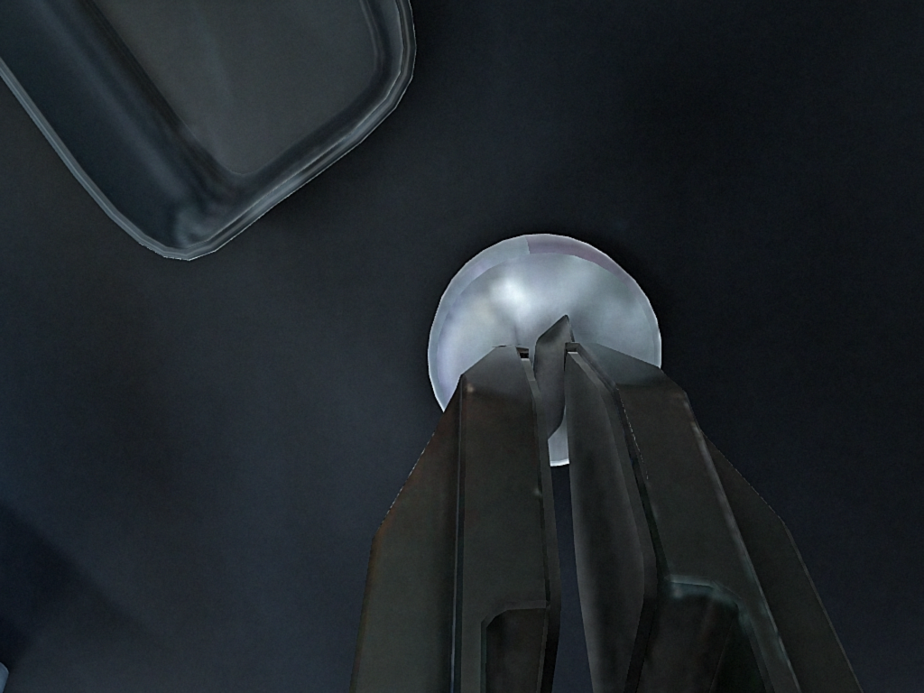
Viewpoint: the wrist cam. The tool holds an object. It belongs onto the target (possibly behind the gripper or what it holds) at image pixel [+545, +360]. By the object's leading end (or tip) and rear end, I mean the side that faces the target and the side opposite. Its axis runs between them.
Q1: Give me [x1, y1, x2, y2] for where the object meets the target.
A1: [290, 170, 710, 590]
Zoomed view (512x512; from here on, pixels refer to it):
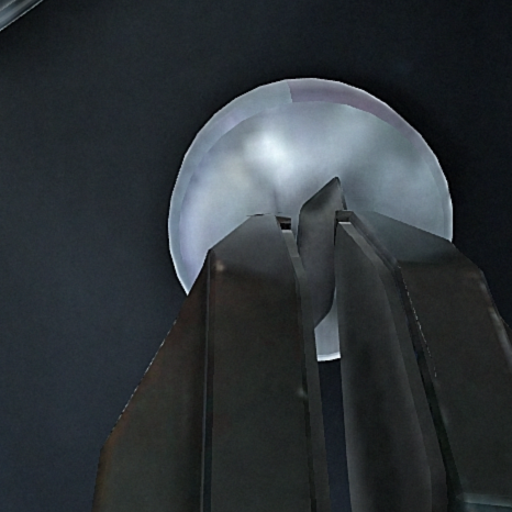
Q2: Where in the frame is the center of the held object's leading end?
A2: [317, 254]
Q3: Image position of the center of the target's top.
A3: [311, 232]
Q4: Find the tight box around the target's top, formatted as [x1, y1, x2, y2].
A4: [171, 93, 451, 362]
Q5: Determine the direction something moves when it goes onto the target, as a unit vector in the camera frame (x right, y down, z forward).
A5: [0.03, -0.25, 0.97]
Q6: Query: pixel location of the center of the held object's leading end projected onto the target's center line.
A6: [315, 250]
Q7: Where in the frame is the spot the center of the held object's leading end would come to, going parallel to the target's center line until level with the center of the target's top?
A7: [312, 236]
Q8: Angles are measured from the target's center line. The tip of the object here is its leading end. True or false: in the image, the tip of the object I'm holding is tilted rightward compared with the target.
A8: False
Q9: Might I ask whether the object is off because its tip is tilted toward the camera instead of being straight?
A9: No
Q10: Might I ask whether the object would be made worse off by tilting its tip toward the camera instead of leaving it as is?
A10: No
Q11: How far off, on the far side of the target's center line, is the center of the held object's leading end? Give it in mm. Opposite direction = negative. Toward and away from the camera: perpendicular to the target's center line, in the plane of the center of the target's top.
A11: 0.6
